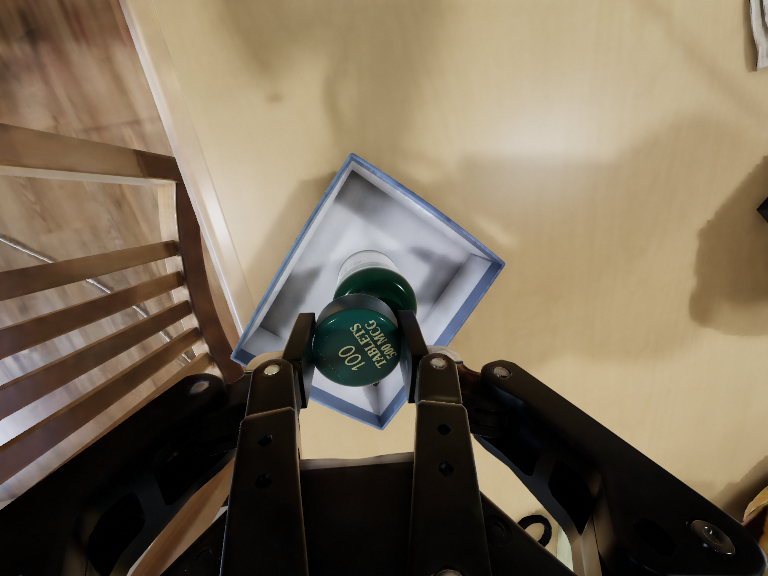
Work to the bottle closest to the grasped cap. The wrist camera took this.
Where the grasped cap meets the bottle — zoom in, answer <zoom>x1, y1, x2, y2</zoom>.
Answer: <zoom>260, 210, 470, 420</zoom>
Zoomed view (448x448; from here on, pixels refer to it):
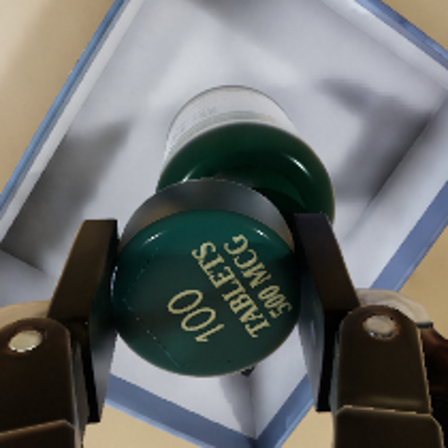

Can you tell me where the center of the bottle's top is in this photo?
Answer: (254, 249)

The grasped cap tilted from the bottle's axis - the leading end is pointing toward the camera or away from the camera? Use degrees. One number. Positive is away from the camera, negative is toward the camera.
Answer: -6

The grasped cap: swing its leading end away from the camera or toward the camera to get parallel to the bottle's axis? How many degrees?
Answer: Away, 6°

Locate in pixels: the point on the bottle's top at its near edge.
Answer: (246, 187)

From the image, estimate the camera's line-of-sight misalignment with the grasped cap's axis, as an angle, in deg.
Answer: 30°

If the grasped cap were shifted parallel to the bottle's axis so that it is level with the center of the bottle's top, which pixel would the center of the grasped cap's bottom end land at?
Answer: (206, 249)

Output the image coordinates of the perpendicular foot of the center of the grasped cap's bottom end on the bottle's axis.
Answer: (255, 257)

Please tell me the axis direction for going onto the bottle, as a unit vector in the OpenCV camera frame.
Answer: [-0.10, -0.26, 0.96]

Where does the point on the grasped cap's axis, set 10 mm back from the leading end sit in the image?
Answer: (207, 281)

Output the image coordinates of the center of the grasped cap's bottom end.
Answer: (207, 257)

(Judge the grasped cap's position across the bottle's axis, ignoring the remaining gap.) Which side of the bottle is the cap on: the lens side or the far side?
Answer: the lens side

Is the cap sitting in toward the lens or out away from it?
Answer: in

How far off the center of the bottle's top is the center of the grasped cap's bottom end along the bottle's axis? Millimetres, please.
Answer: 4.7 mm

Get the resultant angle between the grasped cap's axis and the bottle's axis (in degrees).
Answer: 7°
